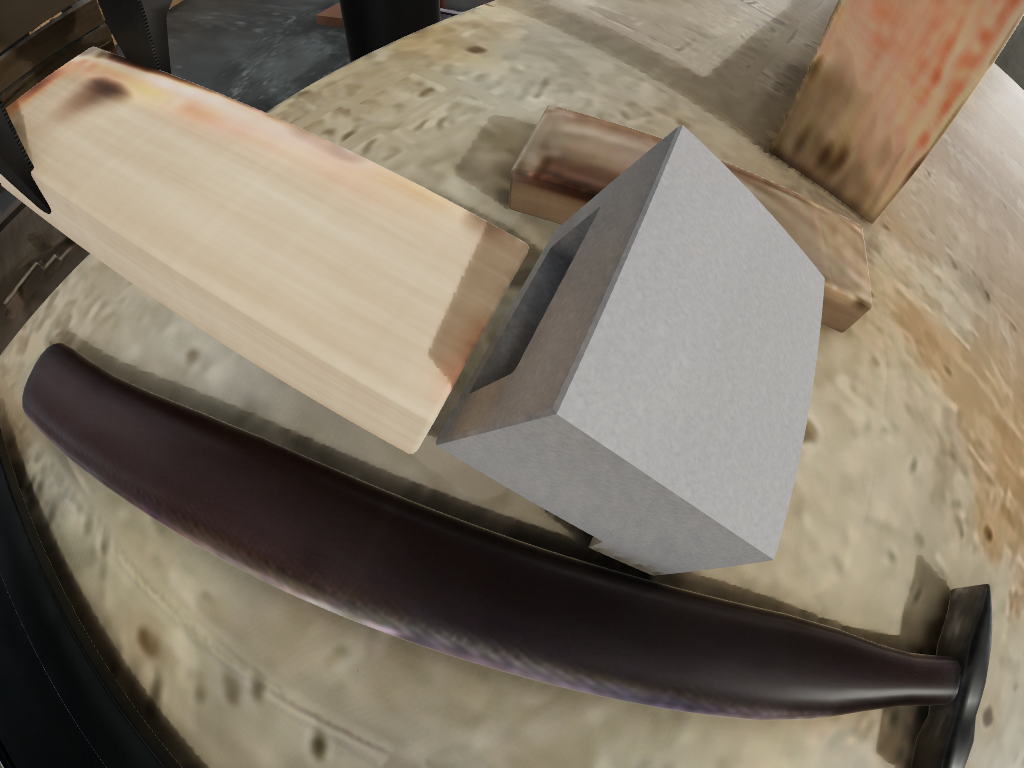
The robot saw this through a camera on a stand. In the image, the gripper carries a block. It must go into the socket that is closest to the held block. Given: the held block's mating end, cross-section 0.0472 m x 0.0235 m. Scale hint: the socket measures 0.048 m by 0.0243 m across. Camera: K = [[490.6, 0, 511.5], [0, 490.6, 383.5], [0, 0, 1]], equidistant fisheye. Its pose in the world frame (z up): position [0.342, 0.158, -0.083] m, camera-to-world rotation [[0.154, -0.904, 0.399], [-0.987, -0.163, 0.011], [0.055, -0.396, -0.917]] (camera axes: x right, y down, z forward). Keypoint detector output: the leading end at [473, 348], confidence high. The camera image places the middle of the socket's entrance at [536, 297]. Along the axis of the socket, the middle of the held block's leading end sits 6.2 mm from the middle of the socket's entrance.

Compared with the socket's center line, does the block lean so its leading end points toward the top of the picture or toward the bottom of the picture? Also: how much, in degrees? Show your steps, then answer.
Leading end at [473, 348]
50 mm back along its center line: [278, 239]
If it were straight, that would be at [278, 216]
The difference has a component of 22.4 px toward the bottom of the picture
At about 4.68 px/mm, that's 22.4 / 4.68 = 4.8 mm
Its rear end leans asin(4.8 / 50) = 6° that way, so its leading end points toward the top of the picture
=> Up, 6 degrees

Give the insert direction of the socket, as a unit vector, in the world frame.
[-0.26, -0.87, -0.41]

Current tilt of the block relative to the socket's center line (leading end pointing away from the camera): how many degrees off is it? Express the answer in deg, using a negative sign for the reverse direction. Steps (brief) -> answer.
If it were straight, the block would be seen about 81° from end-on
It's seen about 89° from end-on
Its rear end leans 89 - 81 = 8° further from the camera, so its leading end points nearer to the camera
=> -8

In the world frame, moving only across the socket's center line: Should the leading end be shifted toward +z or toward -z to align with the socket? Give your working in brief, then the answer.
Move toward the bottom of the picture ≈ -16.9 mm, along [-0.78, 0.44, -0.44]
Move further from the camera ≈ 7.2 mm, along [0.57, 0.21, -0.80]
z: -16.9 × -0.44 + 7.2 × -0.8 = 1.7 mm
=> +z

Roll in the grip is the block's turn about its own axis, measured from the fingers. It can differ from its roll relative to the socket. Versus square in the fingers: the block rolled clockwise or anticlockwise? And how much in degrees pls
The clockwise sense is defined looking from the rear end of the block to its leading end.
Clockwise, 2 degrees

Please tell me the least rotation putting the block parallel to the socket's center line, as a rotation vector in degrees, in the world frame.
[10, -2, -1]

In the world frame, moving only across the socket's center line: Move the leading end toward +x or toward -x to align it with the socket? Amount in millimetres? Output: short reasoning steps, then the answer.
Move toward the bottom of the picture ≈ -16.9 mm, along [-0.78, 0.44, -0.44]
Move further from the camera ≈ 7.2 mm, along [0.57, 0.21, -0.80]
x: -16.9 × -0.78 + 7.2 × 0.57 = 17.3 mm
=> +x, 17.3 mm

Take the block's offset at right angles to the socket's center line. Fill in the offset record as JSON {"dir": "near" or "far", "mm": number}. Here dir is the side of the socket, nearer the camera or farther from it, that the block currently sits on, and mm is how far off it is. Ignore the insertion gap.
{"dir": "near", "mm": 7.2}

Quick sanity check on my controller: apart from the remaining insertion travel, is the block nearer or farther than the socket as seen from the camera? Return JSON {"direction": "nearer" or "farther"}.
{"direction": "nearer"}

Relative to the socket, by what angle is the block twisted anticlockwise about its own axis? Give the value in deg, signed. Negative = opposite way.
9

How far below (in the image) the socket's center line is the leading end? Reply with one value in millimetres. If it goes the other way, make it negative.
16.9

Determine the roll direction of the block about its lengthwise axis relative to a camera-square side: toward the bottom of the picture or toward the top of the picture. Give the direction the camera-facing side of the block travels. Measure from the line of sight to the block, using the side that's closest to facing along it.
Up

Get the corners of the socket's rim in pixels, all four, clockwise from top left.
[551, 247], [601, 204], [513, 372], [468, 394]

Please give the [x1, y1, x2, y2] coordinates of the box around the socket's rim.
[468, 204, 601, 394]

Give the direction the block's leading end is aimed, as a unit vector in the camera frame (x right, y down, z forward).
[0.87, 0.48, 0.12]

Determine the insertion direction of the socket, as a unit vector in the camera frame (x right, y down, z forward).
[0.80, 0.54, 0.27]

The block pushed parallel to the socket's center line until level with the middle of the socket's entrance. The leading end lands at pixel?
[497, 364]
